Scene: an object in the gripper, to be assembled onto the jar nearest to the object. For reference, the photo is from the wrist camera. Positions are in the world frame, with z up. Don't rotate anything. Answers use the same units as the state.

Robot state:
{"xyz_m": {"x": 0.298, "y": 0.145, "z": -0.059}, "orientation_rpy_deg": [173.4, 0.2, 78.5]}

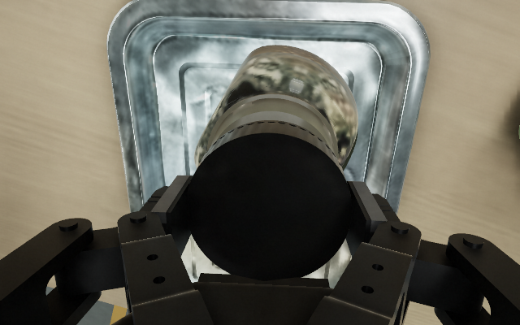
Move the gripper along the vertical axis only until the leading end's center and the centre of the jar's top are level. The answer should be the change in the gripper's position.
{"x": 0.000, "y": 0.000, "z": -0.010}

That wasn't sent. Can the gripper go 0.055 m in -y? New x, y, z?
{"x": 0.298, "y": 0.090, "z": -0.059}
